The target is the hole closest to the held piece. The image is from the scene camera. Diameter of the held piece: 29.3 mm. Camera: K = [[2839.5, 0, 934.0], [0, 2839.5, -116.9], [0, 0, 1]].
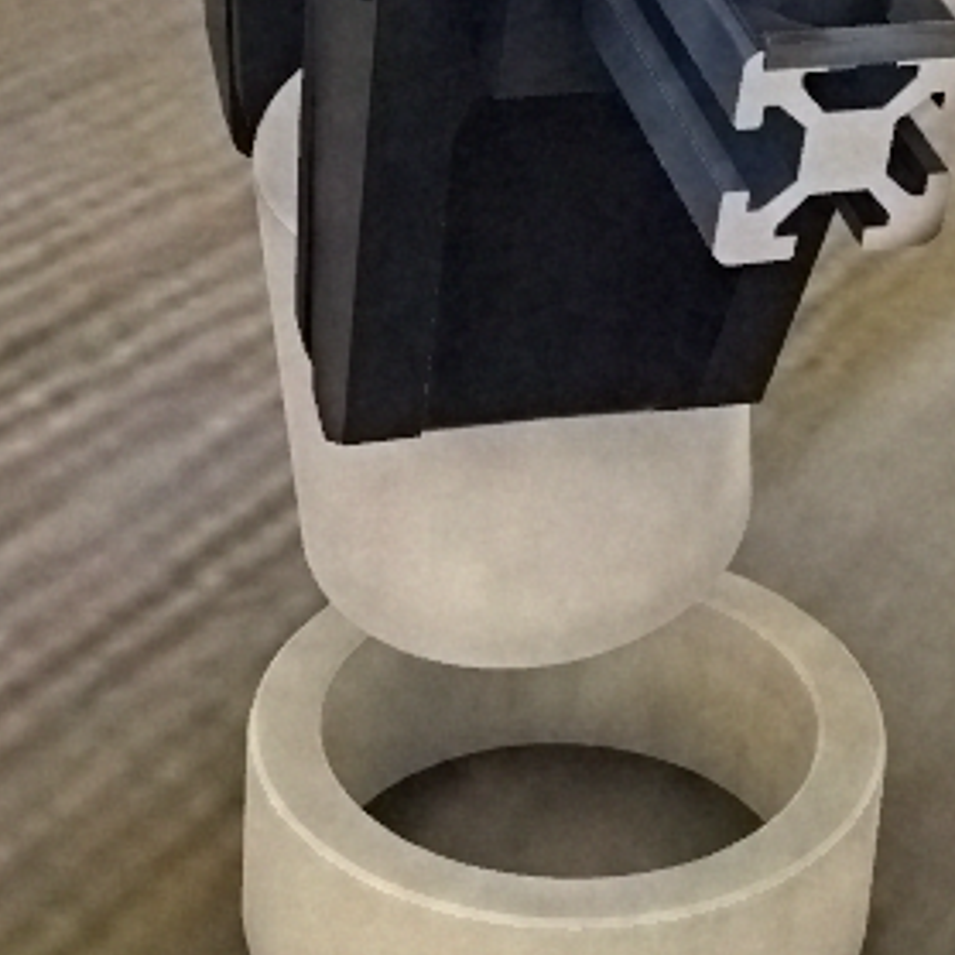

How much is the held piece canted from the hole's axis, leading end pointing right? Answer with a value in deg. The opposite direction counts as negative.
6
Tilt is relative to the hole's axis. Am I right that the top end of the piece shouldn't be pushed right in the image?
No
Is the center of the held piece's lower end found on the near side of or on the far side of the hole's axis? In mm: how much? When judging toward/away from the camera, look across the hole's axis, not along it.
3.8 mm to the far side
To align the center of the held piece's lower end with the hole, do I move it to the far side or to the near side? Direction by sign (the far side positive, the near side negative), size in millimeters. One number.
-3.8
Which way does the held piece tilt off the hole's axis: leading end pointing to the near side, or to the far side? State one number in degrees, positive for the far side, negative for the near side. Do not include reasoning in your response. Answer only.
12
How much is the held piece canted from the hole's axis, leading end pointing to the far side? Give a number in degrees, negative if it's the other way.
12
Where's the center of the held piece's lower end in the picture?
(528, 503)
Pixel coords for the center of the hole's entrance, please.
(572, 709)
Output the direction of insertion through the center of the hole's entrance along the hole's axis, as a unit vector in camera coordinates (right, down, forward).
[-0.10, 0.94, 0.32]
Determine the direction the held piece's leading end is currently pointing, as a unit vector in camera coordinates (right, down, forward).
[-0.01, 0.85, 0.52]
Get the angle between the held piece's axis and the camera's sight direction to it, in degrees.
47
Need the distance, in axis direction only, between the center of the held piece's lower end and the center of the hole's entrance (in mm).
13.2
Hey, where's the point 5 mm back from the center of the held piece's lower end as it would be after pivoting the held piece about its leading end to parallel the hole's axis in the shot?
(533, 436)
